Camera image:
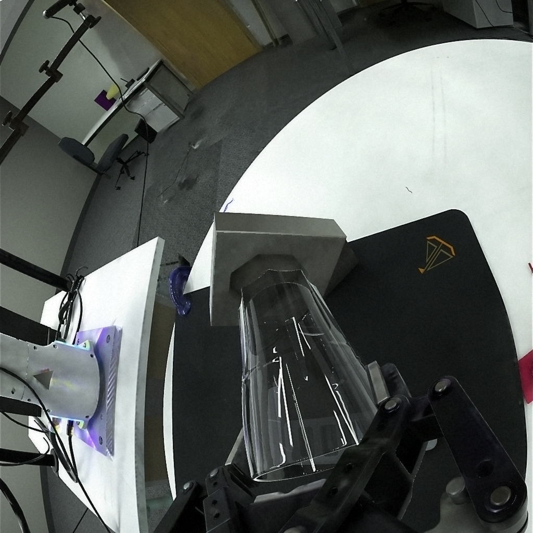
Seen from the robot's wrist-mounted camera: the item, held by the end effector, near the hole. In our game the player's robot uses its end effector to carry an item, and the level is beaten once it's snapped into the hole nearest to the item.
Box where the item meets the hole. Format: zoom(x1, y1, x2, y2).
zoom(130, 203, 460, 533)
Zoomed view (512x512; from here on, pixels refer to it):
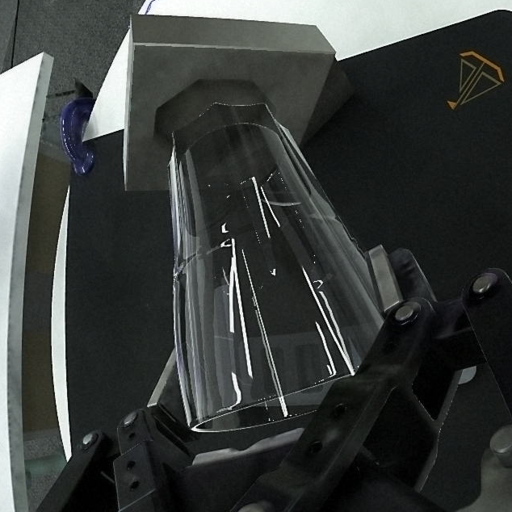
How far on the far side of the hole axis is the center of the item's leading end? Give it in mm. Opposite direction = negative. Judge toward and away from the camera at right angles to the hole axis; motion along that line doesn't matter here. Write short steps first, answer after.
Leading end at (227, 147), hole at (214, 128)
Gap along the axis ≈ 16.5 mm
Pushed straight in, it lands at (220, 124)
Its miss has a component of 2.5 px to the near side
Scale that way ≈ 1.4 px/mm
Offset = 2.5 / 1.4 = 1.8 mm
Final answer: -1.8
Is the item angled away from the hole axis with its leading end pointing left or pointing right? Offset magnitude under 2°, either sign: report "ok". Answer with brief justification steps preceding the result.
Leading end at (227, 147)
50 mm back along its center line: (255, 234)
If it were straight, that would be at (254, 235)
The difference has a component of 0.3 px right
At about 2.51 px/mm, that's 0.3 / 2.51 = 0.1 mm
Its rear end leans asin(0.1 / 50) = 0° that way
Final answer: ok
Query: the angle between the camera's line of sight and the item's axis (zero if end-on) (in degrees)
48°
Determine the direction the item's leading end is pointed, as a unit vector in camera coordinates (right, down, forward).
[-0.19, -0.62, 0.76]
